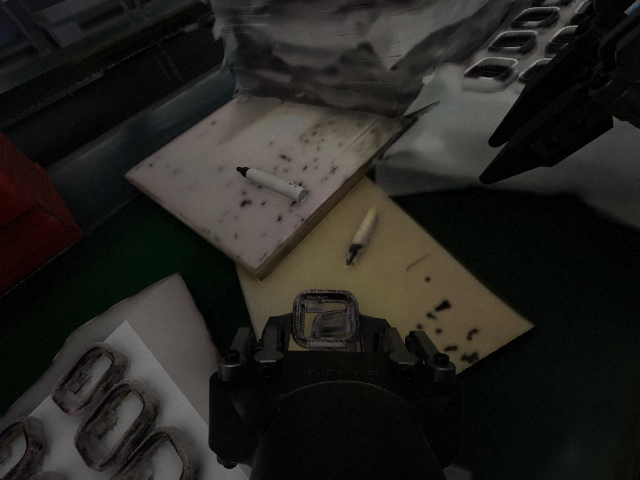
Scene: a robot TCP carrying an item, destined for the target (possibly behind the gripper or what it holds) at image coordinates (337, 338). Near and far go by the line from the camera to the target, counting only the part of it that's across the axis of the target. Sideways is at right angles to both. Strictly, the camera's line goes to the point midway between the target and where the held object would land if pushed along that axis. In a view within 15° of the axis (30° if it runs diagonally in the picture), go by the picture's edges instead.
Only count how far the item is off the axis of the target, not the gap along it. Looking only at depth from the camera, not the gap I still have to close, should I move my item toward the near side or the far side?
Toward the near side.
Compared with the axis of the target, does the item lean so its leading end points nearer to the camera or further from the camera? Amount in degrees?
8.4° further
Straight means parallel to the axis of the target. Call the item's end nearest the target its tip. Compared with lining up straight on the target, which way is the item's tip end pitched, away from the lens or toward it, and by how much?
Away from the lens, 8.4°
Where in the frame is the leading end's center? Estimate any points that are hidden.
(325, 321)
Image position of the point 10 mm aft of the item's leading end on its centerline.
(326, 315)
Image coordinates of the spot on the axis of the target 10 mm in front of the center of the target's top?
(334, 333)
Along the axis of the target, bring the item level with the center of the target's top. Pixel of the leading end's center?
(328, 327)
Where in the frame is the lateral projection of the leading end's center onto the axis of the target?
(334, 332)
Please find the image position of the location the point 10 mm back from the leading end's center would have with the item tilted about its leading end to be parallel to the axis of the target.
(322, 315)
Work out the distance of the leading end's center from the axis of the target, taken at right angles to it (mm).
12
